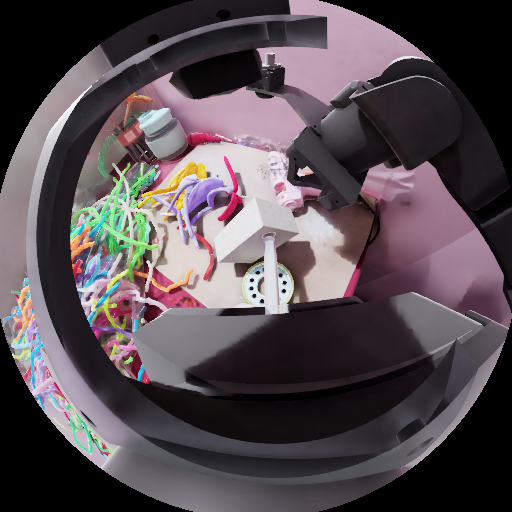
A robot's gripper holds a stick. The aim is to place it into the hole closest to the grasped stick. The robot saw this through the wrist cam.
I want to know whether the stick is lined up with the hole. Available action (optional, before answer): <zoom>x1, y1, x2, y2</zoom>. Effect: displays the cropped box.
<zoom>240, 190, 340, 290</zoom>
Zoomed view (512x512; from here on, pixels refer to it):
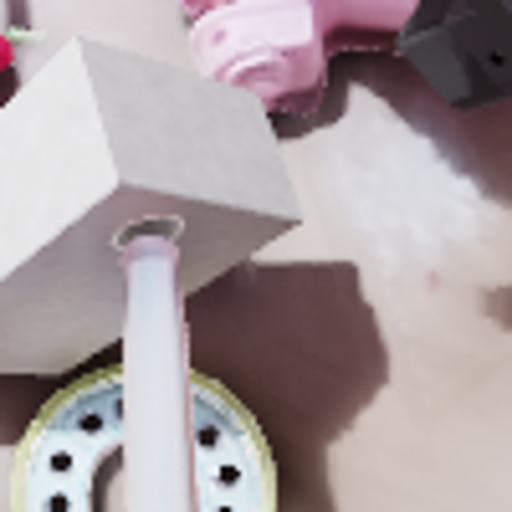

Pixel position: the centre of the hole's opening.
(148, 233)

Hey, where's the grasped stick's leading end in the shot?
(150, 257)

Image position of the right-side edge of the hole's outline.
(181, 224)

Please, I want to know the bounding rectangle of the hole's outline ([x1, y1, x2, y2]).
[115, 217, 180, 249]

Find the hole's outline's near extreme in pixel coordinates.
(144, 220)

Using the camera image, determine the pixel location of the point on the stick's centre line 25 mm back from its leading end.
(156, 361)

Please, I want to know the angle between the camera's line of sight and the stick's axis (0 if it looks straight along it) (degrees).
40

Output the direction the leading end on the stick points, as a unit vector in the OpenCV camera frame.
[0.02, -0.71, 0.70]

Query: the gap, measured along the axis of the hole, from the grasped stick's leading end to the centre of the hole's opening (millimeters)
2.7

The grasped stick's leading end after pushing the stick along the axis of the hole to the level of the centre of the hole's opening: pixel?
(146, 243)

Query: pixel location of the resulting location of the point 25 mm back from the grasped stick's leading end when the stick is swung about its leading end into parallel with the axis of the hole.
(188, 392)

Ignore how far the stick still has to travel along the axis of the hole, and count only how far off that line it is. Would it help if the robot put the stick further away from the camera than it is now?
No

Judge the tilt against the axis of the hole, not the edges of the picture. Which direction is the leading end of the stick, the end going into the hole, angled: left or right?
right

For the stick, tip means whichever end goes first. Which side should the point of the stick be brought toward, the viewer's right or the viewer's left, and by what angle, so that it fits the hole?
The viewer's left, 8°

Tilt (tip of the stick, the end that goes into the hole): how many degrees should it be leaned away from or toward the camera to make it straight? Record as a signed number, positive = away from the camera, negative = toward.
-28°
